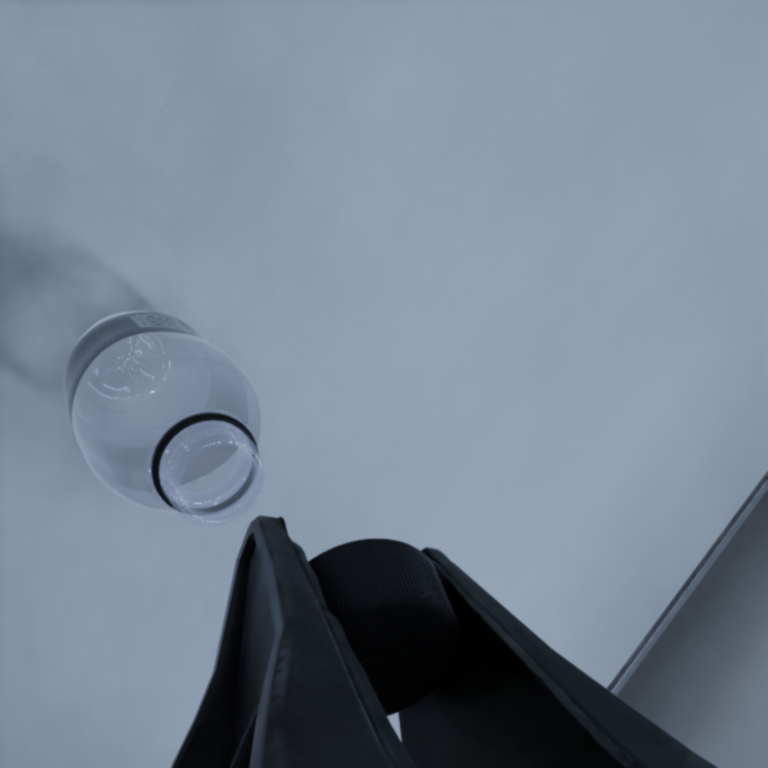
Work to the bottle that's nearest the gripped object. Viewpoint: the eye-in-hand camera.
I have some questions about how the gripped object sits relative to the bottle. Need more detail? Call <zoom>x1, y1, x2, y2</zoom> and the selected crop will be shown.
<zoom>70, 318, 520, 768</zoom>
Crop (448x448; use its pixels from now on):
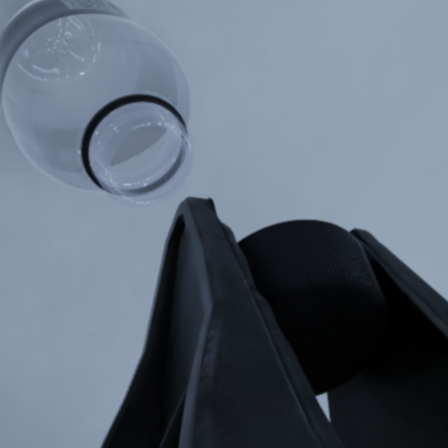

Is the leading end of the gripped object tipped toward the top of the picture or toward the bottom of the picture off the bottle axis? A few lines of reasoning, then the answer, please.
Leading end at [287, 282]
10 mm back along its center line: [301, 326]
If it were straight, that would be at [314, 312]
The difference has a component of 11.8 px toward the bottom of the picture
At about 5.08 px/mm, that's 11.8 / 5.08 = 2.3 mm
Its tail end leans asin(2.3 / 10) = 13° that way, so its leading end points toward the top of the picture
Answer: up

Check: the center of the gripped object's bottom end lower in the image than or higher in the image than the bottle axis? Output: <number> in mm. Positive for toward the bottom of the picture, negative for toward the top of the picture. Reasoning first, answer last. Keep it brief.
Leading end at [287, 282], bottle at [150, 164]
Gap along the axis ≈ 74.1 mm
Pushed straight on, it lands at [164, 144]
Its miss has a component of 16.9 px toward the top of the picture
Scale that way ≈ 3.41 px/mm
Offset = 16.9 / 3.41 = 5.0 mm
Answer: -5.0

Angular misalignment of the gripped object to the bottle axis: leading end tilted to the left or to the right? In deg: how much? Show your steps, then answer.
Leading end at [287, 282]
10 mm back along its center line: [301, 326]
If it were straight, that would be at [314, 312]
The difference has a component of 12.6 px to the left
At about 5.49 px/mm, that's 12.6 / 5.49 = 2.3 mm
Its tail end leans asin(2.3 / 10) = 13° that way, so its leading end points to the right
Answer: right, 13°

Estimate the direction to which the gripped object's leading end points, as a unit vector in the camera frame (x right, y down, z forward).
[-0.26, -0.48, 0.84]

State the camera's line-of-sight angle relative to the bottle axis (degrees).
27°

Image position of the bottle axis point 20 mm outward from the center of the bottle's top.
[173, 193]

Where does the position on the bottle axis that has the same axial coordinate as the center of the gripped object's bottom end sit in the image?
[267, 312]
